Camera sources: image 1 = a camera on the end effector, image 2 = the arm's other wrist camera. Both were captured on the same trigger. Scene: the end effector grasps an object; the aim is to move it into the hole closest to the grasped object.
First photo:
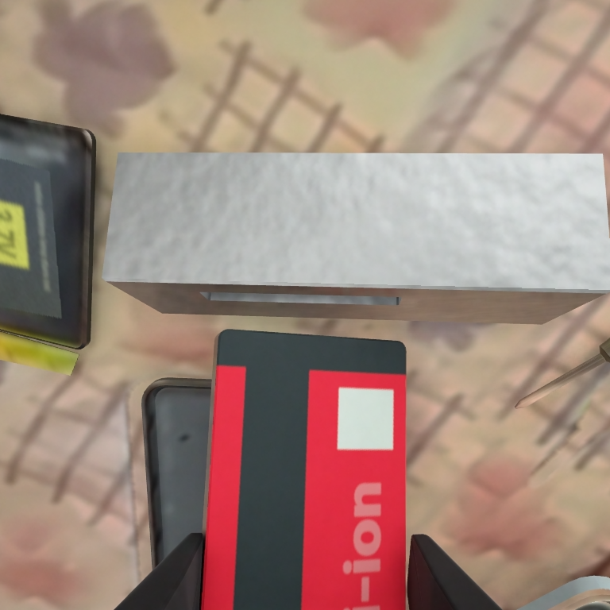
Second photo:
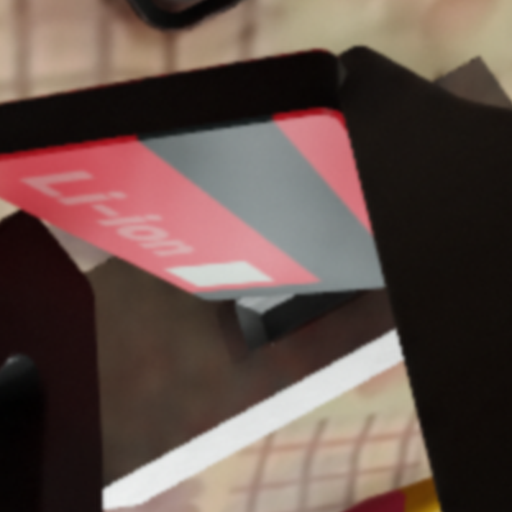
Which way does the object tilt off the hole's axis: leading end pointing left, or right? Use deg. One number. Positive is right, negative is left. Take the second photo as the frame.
1
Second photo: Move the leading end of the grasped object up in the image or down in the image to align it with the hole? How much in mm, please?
Up, 1.7 mm
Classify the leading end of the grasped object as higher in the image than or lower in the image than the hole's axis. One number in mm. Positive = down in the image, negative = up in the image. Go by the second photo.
1.7
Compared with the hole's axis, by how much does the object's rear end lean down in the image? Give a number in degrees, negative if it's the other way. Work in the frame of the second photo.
-2
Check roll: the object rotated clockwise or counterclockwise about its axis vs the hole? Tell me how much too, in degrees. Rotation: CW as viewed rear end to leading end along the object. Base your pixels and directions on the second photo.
Clockwise, 22°
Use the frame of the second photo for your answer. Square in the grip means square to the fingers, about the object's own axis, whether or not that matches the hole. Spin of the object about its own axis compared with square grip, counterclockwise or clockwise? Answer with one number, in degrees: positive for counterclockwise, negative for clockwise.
-17
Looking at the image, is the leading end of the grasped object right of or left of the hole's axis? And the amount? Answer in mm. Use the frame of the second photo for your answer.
Left, 2.6 mm
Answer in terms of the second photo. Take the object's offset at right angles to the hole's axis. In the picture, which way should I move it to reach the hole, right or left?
right
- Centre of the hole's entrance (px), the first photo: (300, 298)
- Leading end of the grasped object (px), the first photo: (313, 336)
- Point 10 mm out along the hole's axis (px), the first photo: (298, 346)
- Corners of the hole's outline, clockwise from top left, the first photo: (198, 291), (402, 297), (398, 305), (208, 300)
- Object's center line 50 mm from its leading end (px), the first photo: (304, 603)
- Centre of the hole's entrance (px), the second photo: (350, 267)
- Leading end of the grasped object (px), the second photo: (323, 271)
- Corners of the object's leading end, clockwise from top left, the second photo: (208, 260), (446, 238), (453, 282), (206, 301)
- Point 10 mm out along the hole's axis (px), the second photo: (335, 255)
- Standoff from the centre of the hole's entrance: 7.8 mm
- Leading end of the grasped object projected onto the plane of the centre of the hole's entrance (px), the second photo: (335, 280)
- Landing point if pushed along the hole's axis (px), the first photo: (315, 298)
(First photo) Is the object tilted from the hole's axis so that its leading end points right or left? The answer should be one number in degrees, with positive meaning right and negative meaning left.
-1
